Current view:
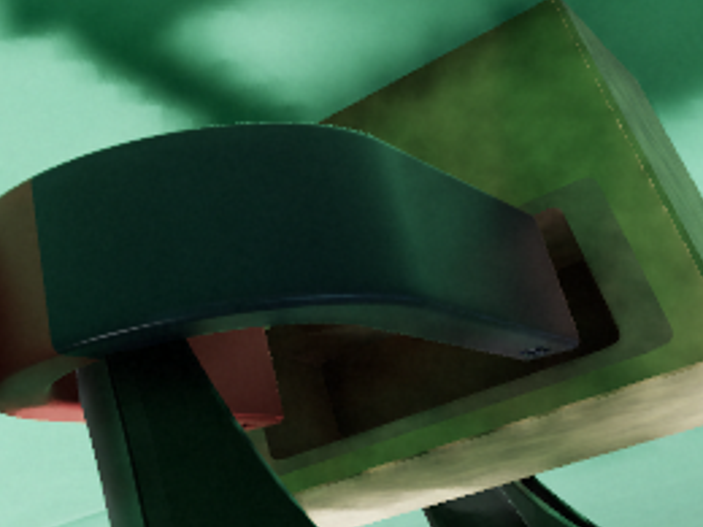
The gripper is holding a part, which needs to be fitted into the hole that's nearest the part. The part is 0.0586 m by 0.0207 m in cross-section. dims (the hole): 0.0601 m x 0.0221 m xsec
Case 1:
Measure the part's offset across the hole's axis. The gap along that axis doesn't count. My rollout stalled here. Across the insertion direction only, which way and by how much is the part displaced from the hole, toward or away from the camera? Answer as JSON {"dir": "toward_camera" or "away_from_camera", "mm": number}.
{"dir": "away_from_camera", "mm": 3.4}

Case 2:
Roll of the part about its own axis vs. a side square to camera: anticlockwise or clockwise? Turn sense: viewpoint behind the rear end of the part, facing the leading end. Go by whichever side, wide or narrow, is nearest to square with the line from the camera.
Anticlockwise

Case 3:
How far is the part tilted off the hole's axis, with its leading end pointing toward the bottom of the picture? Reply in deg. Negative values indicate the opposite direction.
-4

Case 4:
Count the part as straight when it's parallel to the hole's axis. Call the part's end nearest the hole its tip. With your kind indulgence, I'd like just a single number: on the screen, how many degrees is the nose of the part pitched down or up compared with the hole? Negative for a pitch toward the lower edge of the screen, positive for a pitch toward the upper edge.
+4°

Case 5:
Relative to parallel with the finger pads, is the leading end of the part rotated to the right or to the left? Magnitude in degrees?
Right, 44°

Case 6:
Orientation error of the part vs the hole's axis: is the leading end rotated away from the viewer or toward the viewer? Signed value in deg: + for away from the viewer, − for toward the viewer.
3

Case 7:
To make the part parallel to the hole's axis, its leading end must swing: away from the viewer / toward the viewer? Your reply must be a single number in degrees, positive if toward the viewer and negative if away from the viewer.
3

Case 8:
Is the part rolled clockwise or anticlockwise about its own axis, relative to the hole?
Clockwise
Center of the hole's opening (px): (407, 341)
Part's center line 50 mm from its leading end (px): (201, 292)
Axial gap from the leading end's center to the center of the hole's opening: 3.5 mm
